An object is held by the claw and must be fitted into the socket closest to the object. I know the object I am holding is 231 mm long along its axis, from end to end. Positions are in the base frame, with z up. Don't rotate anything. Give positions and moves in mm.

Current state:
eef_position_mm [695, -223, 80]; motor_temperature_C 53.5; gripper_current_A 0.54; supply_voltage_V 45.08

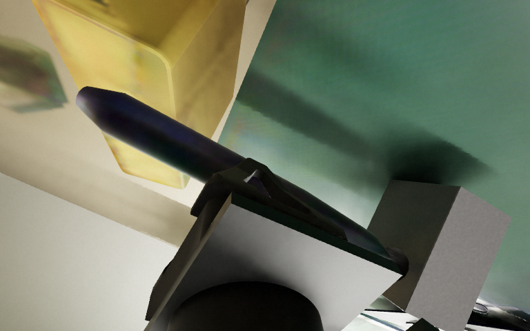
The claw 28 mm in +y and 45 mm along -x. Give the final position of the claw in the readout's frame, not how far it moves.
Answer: [650, -195, 80]
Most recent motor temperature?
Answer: 53.5 C
